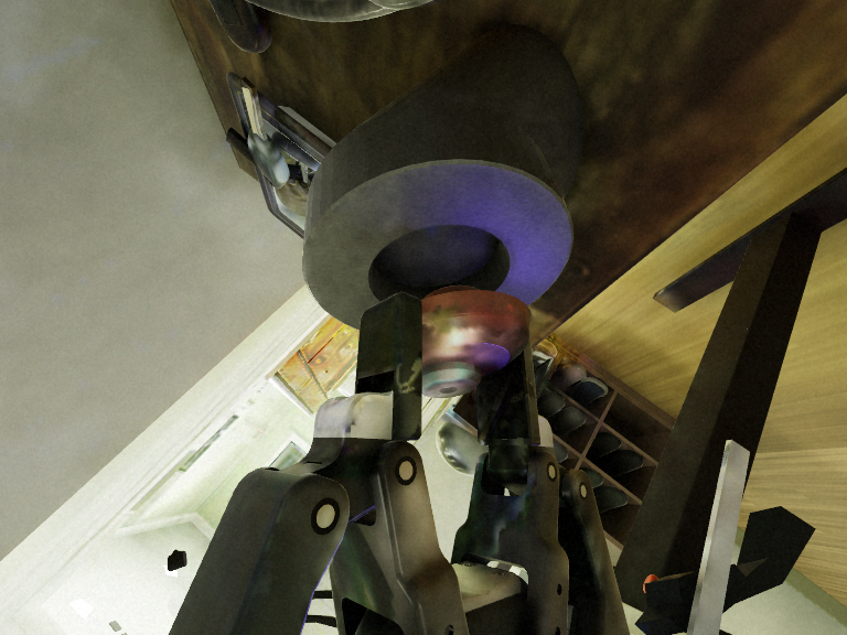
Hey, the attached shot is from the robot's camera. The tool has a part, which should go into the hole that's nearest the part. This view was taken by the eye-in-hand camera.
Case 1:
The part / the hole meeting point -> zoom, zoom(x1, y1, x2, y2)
zoom(220, 130, 530, 440)
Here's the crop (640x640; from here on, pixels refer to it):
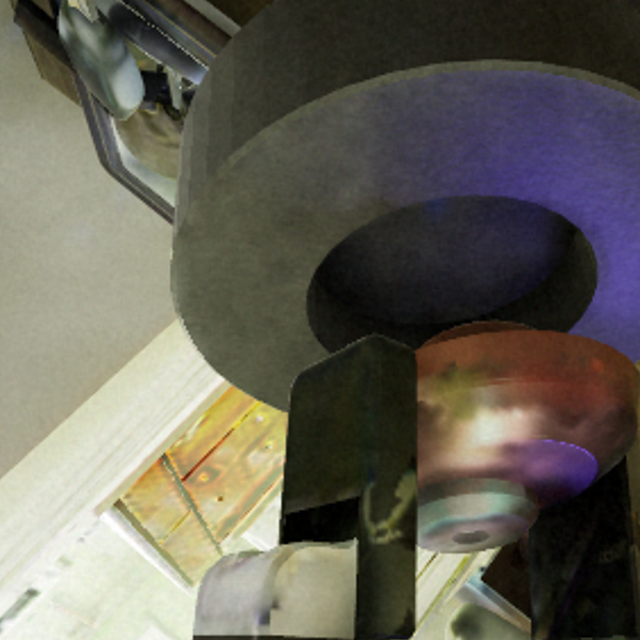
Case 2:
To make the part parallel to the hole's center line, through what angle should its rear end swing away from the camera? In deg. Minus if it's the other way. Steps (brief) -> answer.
Leading end at (480, 359)
20 mm back along its center line: (497, 469)
If it were straight, that would be at (500, 468)
The difference has a component of 0.4 px away from the camera
At about 2.76 px/mm, that's 0.4 / 2.76 = 0.1 mm
Its rear end leans asin(0.1 / 20) = 0° that way
=> 0
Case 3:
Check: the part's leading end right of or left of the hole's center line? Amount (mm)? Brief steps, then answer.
Leading end at (480, 359), hole at (452, 303)
Gap along the axis ≈ 14.6 mm
Pushed straight in, it lands at (467, 291)
Its miss has a component of 17.1 px right
Scale that way ≈ 5.63 px/mm
Offset = 17.1 / 5.63 = 3.0 mm
=> 3.0 mm right
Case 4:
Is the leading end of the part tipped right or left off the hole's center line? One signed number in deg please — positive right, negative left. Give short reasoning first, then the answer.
Leading end at (480, 359)
20 mm back along its center line: (497, 469)
If it were straight, that would be at (500, 468)
The difference has a component of 3.0 px left
At about 6.57 px/mm, that's 3.0 / 6.57 = 0.5 mm
Its rear end leans asin(0.5 / 20) = 1° that way, so its leading end points right
=> 1
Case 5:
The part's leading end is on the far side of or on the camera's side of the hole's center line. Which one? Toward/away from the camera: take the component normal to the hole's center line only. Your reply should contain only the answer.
Camera's side
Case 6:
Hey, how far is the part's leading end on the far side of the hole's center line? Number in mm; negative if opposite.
-2.8
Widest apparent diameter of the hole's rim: 295 px
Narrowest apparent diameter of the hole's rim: 182 px
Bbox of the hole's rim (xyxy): [306, 196, 598, 382]
